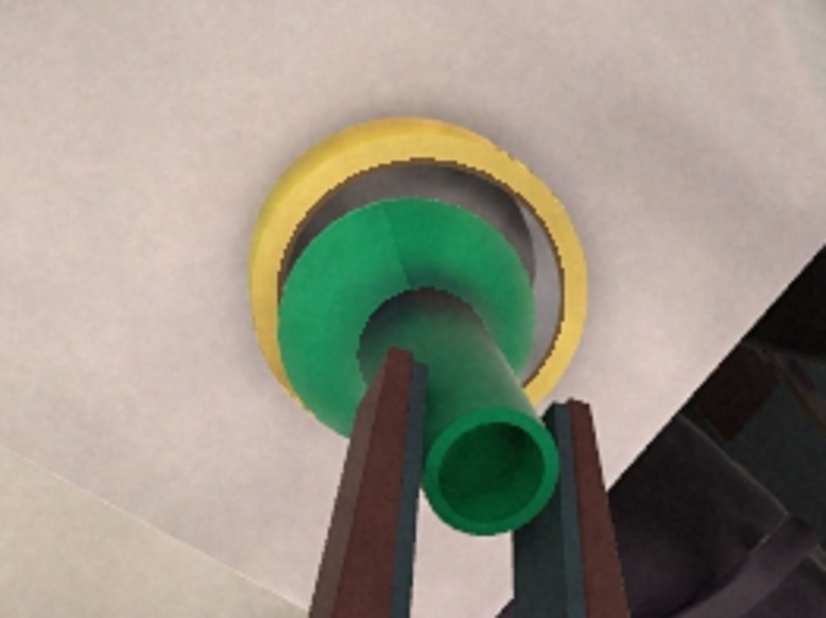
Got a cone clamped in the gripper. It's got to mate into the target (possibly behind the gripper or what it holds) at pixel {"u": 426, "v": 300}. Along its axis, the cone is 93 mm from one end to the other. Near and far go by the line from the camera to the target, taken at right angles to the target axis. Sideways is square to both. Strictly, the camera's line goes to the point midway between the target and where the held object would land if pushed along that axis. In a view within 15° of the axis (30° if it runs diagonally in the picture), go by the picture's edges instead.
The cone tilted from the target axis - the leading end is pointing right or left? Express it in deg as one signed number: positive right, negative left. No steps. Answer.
-2
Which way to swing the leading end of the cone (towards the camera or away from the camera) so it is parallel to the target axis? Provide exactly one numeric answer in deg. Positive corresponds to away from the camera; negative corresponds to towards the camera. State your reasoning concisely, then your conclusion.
If it were straight, the cone would be seen about 21° from end-on
It's seen about 18° from end-on
Its back end leans 21 - 18 = 3° towards the camera, so its leading end points away from the camera
So: -3
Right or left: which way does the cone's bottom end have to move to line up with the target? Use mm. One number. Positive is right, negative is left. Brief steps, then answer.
Leading end at (408, 326), target at (426, 300)
Gap along the axis ≈ 9.8 mm
Pushed straight in, it lands at (404, 314)
Its miss has a component of 25.9 px left
Scale that way ≈ 3.57 px/mm
Offset = 25.9 / 3.57 = 7.3 mm
So: 7.3
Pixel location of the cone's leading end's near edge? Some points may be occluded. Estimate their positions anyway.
(356, 208)
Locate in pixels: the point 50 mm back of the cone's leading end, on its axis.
(443, 391)
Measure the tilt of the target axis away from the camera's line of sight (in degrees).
20 deg
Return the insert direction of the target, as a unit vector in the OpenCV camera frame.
[-0.17, -0.31, 0.94]
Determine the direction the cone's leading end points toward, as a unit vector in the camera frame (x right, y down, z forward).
[-0.18, -0.25, 0.95]
